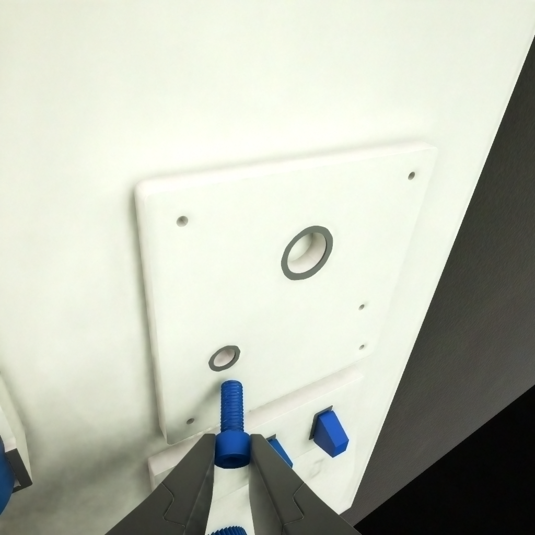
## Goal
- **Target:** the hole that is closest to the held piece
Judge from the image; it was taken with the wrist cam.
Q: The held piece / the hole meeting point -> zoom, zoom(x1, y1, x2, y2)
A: zoom(160, 340, 300, 480)
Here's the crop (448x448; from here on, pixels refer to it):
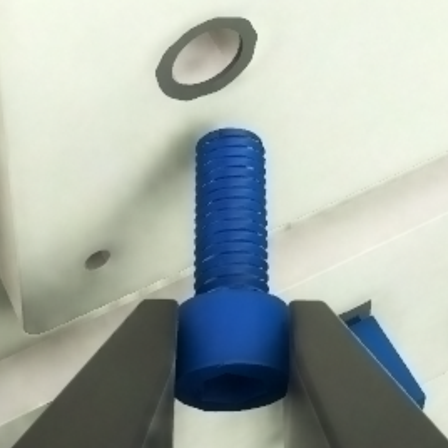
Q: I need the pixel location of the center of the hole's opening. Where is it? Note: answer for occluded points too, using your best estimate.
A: (207,58)
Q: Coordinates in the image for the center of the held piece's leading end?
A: (230,146)
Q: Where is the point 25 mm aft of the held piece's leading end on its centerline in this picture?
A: (232,360)
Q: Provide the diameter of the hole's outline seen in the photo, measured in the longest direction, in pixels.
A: 80 px
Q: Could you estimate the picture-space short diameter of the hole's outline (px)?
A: 47 px
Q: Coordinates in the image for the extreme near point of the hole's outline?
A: (194,38)
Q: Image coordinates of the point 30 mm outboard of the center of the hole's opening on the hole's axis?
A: (339,257)
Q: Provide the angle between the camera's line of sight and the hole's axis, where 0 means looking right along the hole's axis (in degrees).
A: 53°
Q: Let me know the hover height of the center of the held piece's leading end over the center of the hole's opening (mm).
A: 5 mm
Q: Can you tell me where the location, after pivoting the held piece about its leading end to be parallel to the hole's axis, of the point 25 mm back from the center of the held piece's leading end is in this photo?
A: (338,315)
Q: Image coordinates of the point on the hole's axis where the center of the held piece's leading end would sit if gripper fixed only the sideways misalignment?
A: (228,90)
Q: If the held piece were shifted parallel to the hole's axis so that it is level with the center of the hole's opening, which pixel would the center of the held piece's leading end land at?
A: (210,114)
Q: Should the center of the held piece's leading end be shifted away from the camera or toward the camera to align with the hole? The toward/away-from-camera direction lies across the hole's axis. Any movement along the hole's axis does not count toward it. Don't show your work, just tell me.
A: toward
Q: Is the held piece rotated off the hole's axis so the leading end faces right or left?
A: right
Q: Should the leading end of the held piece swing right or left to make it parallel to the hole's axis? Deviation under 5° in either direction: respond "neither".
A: left
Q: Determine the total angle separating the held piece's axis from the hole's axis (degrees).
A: 28°
